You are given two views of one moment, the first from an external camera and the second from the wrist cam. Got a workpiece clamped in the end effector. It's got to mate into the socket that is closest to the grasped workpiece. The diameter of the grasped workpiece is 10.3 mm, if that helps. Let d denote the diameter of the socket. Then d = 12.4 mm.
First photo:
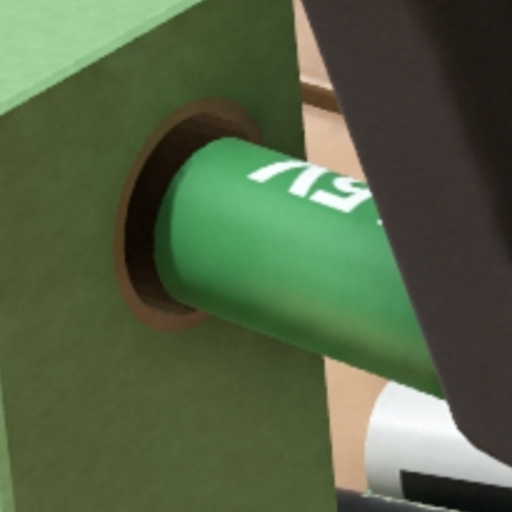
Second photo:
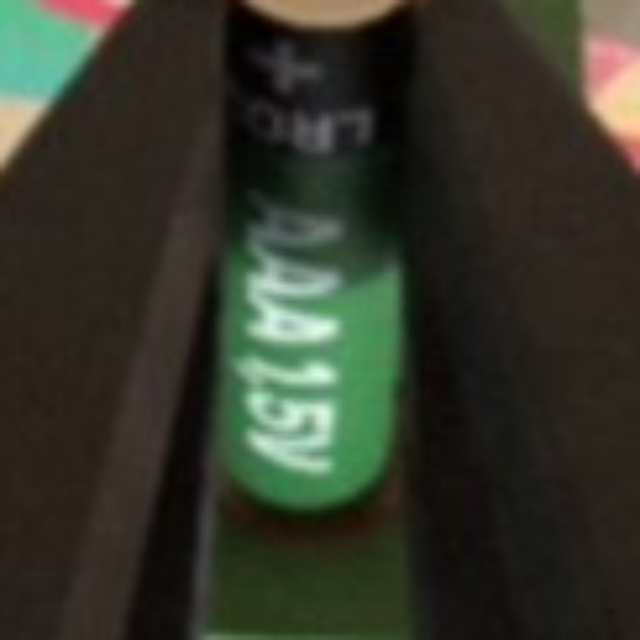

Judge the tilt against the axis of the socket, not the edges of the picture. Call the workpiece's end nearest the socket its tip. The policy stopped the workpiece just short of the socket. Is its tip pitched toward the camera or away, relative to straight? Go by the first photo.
Its tip is pitched toward the camera.
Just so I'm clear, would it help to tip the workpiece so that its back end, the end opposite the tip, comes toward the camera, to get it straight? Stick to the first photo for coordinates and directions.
Yes
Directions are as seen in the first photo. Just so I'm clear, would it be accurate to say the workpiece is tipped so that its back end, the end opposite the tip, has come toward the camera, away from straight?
No
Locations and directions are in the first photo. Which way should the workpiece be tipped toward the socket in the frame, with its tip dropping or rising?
dropping
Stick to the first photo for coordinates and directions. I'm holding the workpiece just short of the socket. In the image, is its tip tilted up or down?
Up
